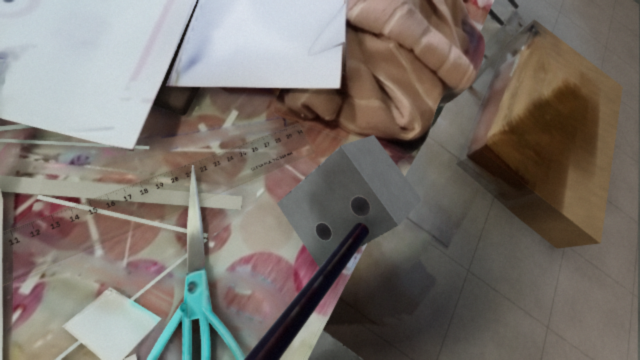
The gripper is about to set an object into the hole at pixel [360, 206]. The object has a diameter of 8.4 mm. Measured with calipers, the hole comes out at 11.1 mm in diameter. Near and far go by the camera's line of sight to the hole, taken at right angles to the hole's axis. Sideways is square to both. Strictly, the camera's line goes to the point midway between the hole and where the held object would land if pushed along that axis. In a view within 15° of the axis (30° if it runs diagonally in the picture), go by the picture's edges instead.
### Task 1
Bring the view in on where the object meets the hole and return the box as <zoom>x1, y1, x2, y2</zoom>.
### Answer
<zoom>320, 170, 420, 270</zoom>
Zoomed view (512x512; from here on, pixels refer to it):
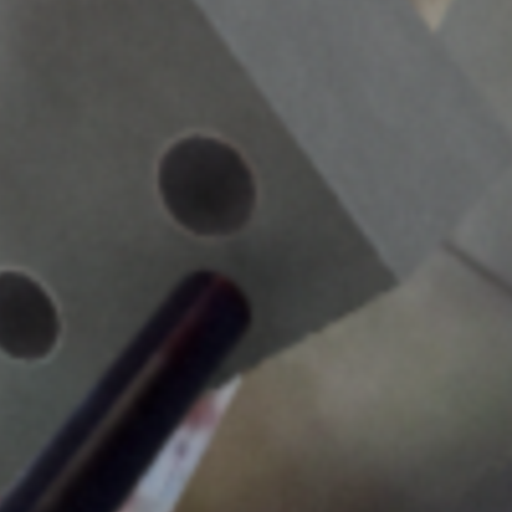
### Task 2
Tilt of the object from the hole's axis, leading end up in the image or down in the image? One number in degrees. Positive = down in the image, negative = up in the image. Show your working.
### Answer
Leading end at (213, 305)
30 mm back along its center line: (81, 477)
If it were straight, that would be at (59, 440)
The difference has a component of 42.4 px down in the image
At about 12.18 px/mm, that's 42.4 / 12.18 = 3.5 mm
Its back end leans asin(3.5 / 30) = 7° that way, so its leading end points up in the image
Answer: -7
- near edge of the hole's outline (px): (242, 156)
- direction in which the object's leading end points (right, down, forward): [0.48, -0.35, 0.80]
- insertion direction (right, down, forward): [0.54, -0.25, 0.80]
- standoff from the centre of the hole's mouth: 4.8 mm
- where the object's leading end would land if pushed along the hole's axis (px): (233, 287)
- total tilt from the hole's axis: 7 degrees
